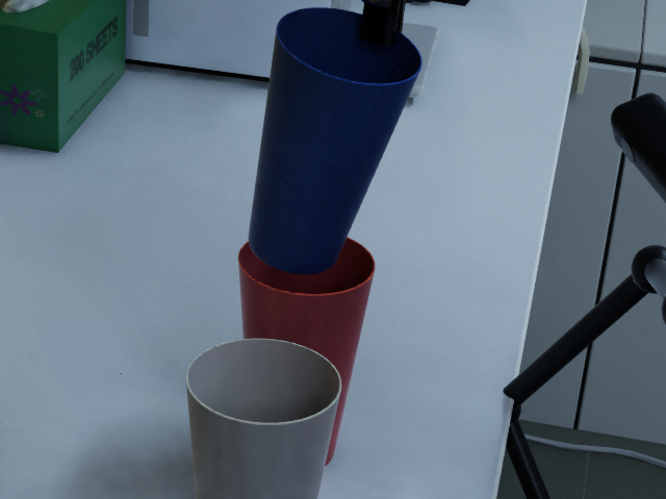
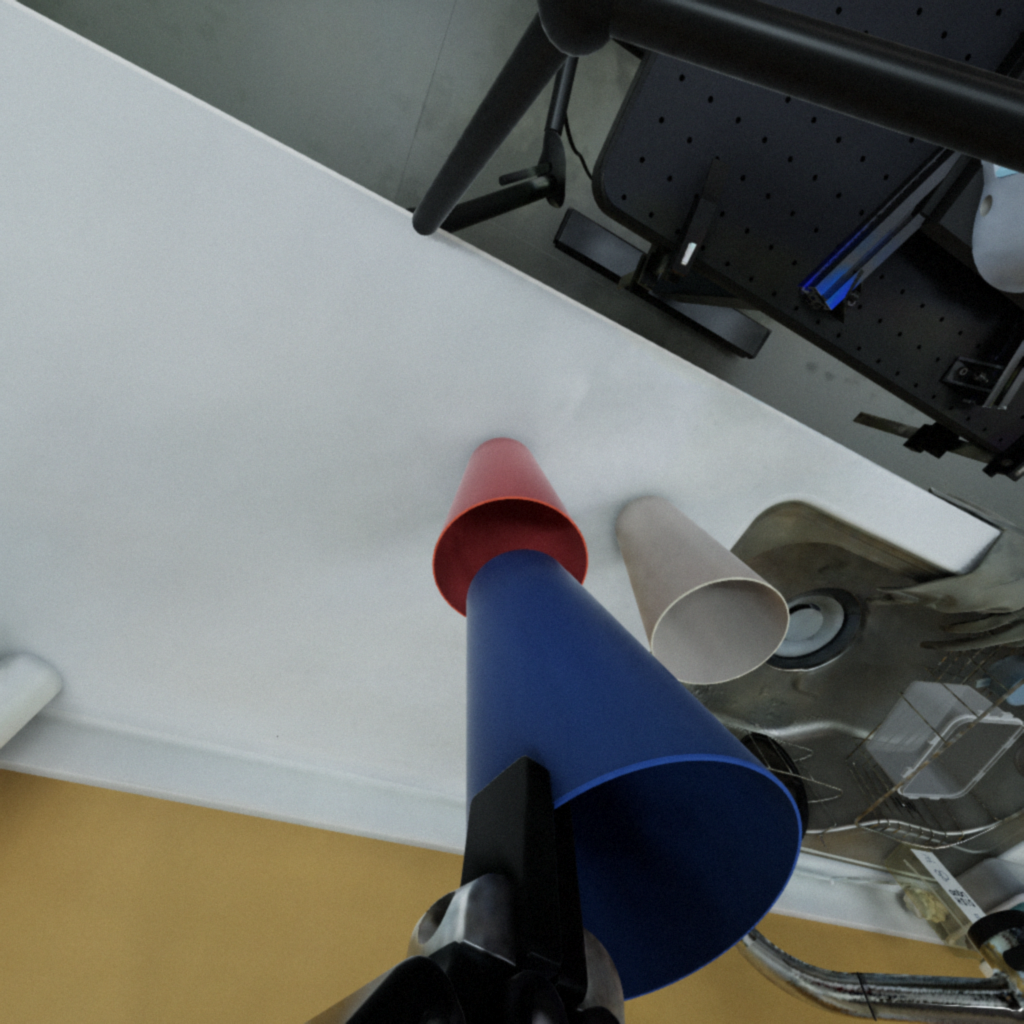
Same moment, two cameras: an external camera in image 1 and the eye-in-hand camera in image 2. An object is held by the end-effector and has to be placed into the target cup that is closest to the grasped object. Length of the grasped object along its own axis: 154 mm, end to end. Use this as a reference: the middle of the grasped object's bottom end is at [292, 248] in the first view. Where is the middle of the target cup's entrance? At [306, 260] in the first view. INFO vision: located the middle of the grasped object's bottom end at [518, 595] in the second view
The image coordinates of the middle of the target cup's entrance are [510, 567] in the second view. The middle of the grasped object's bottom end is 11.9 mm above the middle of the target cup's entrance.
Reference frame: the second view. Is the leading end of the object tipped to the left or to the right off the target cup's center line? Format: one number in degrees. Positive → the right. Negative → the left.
-9

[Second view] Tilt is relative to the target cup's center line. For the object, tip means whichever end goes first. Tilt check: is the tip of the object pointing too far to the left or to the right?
left

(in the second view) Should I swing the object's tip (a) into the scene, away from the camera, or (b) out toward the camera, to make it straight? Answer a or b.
b

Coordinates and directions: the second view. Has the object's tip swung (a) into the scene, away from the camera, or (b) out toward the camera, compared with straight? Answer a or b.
a

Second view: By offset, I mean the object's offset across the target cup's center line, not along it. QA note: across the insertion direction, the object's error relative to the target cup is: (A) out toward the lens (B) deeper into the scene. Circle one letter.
B

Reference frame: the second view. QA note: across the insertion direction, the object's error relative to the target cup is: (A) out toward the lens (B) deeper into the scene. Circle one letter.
B
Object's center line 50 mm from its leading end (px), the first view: [309, 186]
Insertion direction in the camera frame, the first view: [-0.08, 0.88, 0.48]
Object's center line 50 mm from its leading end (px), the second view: [540, 648]
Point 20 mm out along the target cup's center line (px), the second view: [512, 588]
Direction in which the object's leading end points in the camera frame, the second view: [-0.19, -0.32, 0.93]
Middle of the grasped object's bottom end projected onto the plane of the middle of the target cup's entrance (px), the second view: [517, 583]
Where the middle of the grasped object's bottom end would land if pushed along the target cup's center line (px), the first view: [291, 264]
